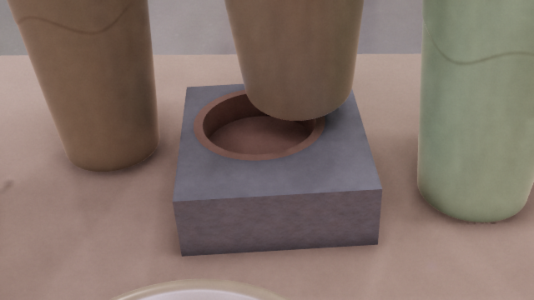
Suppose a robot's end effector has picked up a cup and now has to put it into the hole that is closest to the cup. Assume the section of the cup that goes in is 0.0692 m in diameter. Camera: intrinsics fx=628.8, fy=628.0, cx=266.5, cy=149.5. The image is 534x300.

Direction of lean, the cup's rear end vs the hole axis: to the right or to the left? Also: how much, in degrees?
2° left
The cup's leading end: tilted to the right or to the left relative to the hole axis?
Right
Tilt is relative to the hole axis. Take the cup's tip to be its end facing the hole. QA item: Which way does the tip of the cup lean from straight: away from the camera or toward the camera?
The tip leans 12° away from the camera.
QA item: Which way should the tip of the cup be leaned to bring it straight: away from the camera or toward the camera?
The tip should be leaned 12° toward the camera.
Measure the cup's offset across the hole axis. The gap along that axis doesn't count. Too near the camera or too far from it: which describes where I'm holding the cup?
Too far from it.
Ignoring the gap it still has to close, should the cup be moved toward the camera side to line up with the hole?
Yes
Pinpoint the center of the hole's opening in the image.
[259, 121]
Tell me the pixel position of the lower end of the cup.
[298, 84]
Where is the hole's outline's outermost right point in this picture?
[315, 119]
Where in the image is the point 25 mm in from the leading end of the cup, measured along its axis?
[297, 52]
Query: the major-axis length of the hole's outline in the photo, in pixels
113
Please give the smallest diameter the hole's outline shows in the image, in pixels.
62
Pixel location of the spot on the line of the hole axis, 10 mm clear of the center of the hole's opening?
[258, 107]
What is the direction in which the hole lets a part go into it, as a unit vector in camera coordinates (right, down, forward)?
[0.04, 0.81, 0.58]
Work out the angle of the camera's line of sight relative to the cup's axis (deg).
48
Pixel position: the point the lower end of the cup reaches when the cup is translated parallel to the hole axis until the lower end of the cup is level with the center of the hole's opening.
[298, 111]
